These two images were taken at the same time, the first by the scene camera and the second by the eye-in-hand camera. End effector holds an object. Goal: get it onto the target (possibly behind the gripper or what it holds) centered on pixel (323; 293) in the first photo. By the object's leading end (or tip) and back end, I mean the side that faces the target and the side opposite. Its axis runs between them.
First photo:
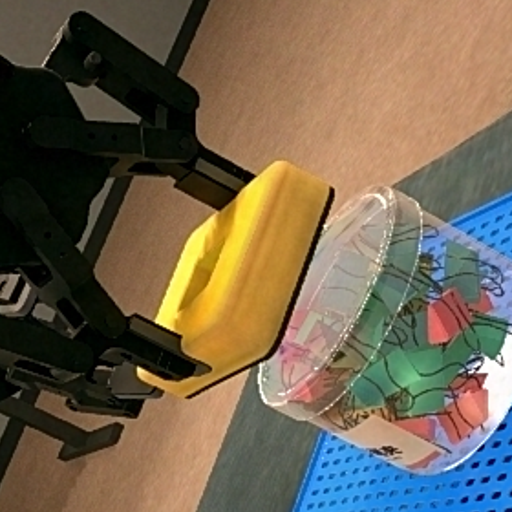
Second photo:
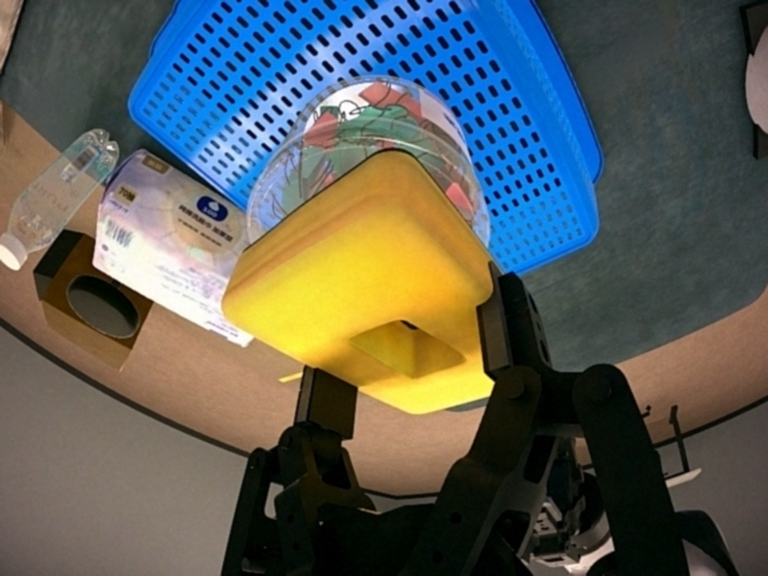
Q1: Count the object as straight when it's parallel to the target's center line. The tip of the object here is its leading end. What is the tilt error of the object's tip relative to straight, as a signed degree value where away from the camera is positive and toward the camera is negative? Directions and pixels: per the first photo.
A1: -2.7°
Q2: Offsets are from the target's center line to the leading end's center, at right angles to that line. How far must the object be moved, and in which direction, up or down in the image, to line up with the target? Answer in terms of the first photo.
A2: 14.7 mm up
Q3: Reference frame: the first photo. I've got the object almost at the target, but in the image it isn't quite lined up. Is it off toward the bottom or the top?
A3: bottom
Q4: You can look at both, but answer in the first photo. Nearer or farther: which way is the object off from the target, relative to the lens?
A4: Farther
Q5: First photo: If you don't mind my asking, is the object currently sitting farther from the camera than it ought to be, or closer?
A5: farther
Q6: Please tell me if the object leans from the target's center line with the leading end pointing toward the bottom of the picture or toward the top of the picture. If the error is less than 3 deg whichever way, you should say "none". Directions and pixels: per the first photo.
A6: none
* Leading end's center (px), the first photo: (256, 300)
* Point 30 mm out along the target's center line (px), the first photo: (258, 259)
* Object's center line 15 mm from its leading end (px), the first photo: (223, 284)
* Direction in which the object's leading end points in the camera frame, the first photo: [0.88, 0.41, 0.25]
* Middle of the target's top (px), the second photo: (365, 244)
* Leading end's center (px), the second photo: (408, 296)
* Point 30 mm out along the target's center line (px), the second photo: (358, 304)
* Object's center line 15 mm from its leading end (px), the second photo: (409, 330)
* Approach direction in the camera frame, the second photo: [0.05, -0.76, 0.65]
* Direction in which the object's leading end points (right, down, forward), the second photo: [0.01, -0.78, 0.62]
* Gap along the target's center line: 19.4 mm
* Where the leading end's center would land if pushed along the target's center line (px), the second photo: (408, 259)
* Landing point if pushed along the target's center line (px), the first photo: (297, 322)
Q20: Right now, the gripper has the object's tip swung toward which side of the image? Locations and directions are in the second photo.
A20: Left
